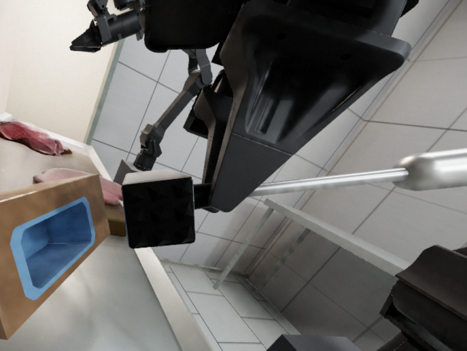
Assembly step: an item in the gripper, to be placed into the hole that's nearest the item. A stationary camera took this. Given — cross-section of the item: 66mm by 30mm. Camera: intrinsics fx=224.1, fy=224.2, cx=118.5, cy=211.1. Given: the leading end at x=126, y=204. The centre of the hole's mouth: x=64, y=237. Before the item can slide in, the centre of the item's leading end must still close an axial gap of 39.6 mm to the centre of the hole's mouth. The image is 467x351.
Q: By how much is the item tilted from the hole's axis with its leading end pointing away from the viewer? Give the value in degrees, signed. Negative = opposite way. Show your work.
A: If it were straight, the item would be seen about 72° from end-on
It's seen about 87° from end-on
Its tail end leans 87 - 72 = 15° away from the viewer, so its leading end points toward the viewer
So: -15
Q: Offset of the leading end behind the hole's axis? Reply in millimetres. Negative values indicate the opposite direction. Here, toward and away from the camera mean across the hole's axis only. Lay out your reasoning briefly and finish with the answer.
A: Leading end at x=126, y=204, hole at x=64, y=237
Gap along the axis ≈ 39.6 mm
Pushed straight in, it lands at x=65, y=210
Its miss has a component of 2.5 px away from the viewer
Scale that way ≈ 0.93 px/mm
Offset = 2.5 / 0.93 = 2.7 mm
So: 2.7
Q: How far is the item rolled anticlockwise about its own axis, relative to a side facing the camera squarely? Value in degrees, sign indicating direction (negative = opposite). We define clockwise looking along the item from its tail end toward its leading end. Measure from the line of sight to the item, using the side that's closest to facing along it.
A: 12
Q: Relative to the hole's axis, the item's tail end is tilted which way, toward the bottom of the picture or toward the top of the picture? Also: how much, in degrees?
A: 1° up
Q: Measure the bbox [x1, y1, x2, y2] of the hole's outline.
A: [17, 200, 92, 294]
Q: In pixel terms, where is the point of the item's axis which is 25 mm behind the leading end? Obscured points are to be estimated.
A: x=171, y=199
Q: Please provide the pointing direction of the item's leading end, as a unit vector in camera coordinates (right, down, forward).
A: [-0.99, 0.11, 0.08]
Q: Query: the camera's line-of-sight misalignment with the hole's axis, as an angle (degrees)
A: 56
